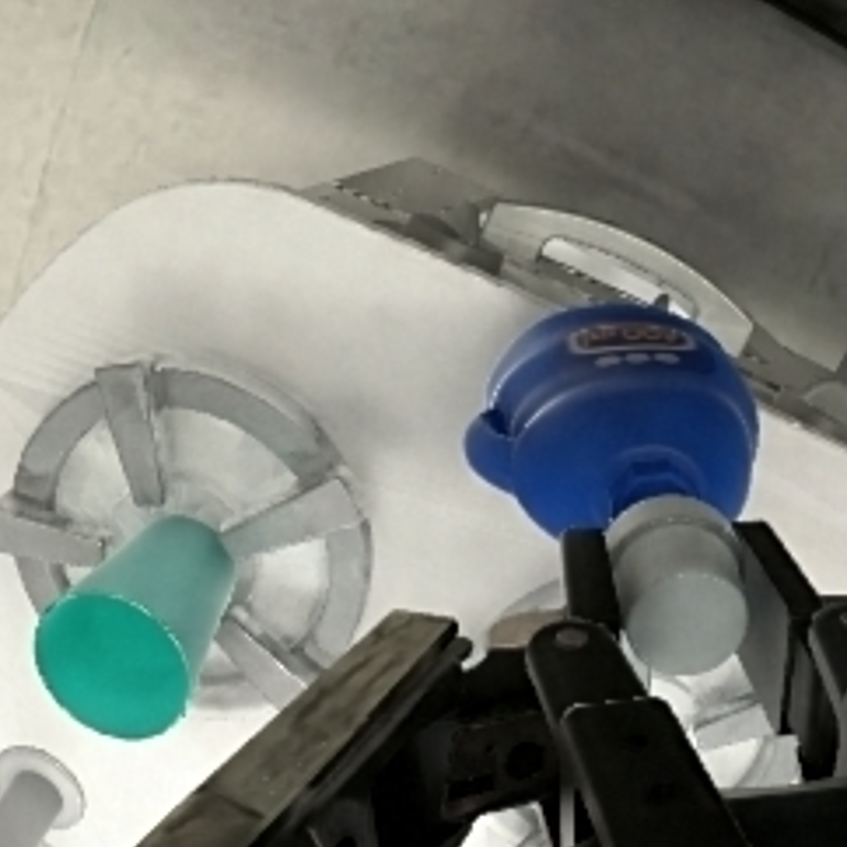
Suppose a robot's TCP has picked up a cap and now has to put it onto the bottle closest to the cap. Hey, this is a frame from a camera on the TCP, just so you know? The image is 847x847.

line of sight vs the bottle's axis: 24 deg
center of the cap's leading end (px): (667, 560)
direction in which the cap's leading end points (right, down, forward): [-0.01, -0.34, 0.94]
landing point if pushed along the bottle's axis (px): (647, 491)
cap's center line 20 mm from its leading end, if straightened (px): (683, 615)
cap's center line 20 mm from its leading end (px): (684, 615)

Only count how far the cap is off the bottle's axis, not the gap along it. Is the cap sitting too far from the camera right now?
No
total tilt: 0 deg
